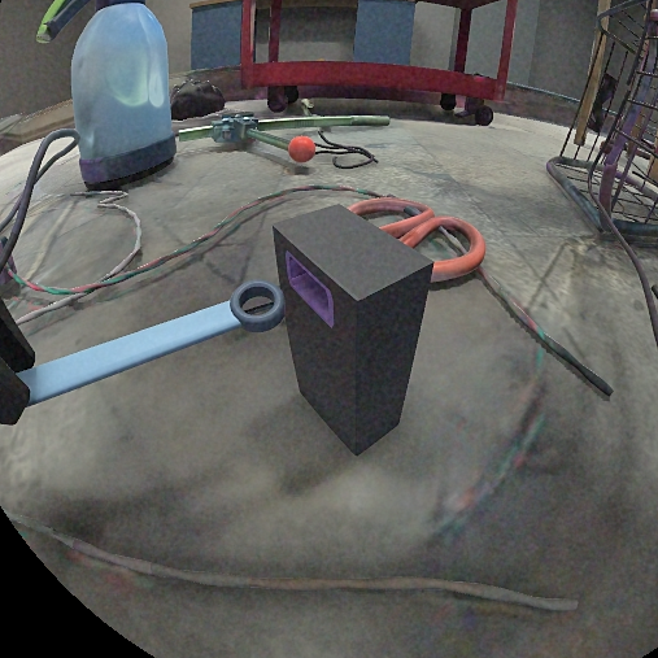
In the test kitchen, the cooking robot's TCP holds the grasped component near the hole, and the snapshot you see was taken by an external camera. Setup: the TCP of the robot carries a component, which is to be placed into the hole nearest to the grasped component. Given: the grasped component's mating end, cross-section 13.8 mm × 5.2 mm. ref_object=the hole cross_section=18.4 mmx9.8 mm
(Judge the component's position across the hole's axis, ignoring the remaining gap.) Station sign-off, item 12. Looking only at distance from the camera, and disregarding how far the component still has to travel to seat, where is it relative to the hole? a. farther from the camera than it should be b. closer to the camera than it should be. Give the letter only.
a
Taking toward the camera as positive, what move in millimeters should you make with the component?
3.5 mm
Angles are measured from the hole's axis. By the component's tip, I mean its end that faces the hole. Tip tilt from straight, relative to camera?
5.0° toward the camera.
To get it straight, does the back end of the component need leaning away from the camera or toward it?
Toward the camera
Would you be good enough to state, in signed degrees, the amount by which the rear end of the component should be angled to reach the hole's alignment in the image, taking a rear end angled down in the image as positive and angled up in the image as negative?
+3.6°
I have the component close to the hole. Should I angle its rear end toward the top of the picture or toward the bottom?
Bottom
